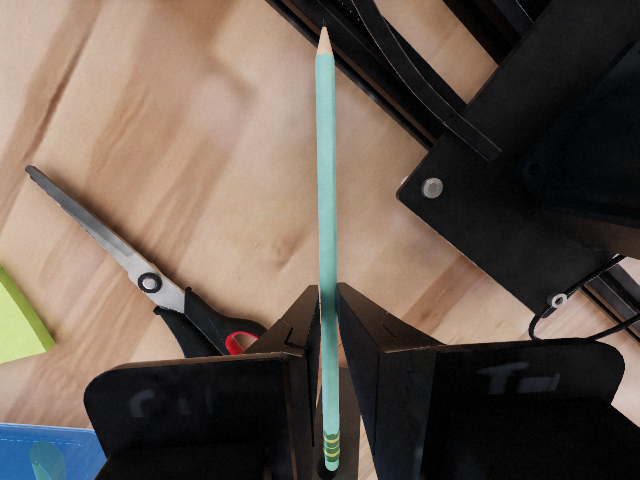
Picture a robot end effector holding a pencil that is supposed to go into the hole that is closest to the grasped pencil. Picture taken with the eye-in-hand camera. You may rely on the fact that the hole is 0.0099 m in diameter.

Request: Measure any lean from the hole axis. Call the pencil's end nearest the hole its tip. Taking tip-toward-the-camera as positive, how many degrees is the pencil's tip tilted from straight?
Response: 11 degrees

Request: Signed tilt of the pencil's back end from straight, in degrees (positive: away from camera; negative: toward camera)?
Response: +11°

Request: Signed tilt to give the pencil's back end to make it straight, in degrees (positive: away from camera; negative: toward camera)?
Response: -11°

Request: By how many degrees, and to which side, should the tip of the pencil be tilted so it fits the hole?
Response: 2° to the left

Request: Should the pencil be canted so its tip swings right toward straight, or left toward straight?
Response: Left

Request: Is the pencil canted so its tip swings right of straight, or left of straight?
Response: Right

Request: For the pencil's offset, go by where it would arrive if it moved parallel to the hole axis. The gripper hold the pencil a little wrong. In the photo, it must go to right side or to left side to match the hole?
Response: Left side
